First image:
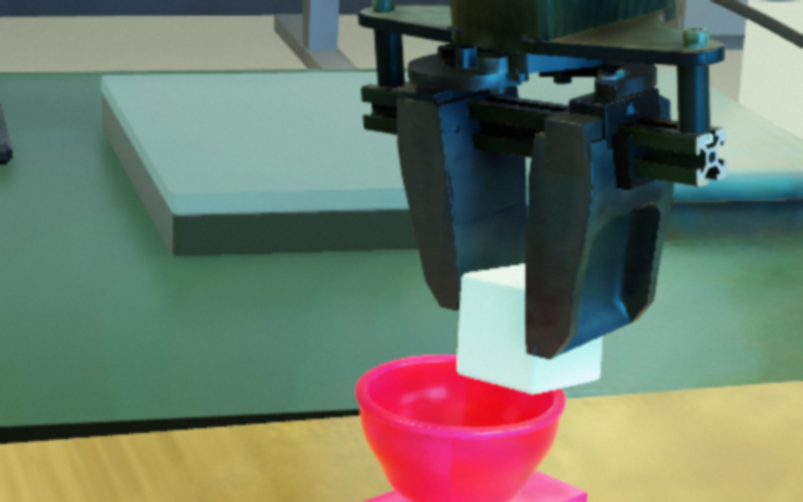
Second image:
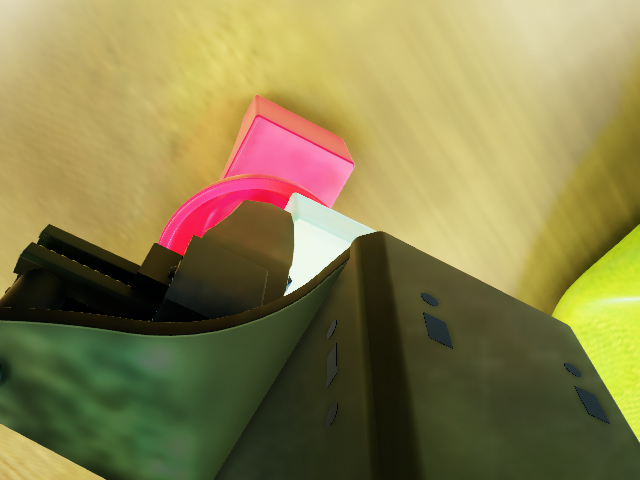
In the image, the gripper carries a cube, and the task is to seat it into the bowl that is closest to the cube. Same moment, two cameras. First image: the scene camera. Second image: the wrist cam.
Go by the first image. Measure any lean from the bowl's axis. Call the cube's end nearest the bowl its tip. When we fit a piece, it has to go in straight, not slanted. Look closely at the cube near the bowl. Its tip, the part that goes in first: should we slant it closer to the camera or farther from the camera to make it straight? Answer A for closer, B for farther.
B
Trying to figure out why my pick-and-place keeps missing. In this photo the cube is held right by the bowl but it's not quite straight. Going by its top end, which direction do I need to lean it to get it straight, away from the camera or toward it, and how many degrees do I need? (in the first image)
Toward the camera, 7°
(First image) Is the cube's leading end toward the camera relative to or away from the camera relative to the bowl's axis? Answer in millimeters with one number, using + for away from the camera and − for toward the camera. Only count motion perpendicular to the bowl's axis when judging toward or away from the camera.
2.1
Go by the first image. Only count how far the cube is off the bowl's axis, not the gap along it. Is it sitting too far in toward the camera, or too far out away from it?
Too far out away from it
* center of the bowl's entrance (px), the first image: [460, 390]
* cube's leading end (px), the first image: [528, 377]
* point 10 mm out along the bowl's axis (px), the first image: [463, 349]
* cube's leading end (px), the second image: [315, 256]
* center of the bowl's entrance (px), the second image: [255, 274]
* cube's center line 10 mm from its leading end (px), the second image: [317, 270]
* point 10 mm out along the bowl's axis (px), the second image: [255, 293]
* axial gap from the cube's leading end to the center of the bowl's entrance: 3.4 mm
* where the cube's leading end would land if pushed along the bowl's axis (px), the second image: [314, 250]
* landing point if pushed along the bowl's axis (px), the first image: [527, 391]
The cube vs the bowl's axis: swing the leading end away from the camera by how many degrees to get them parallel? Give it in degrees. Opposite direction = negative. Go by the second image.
-7
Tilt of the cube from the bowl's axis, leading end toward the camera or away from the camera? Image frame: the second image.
away
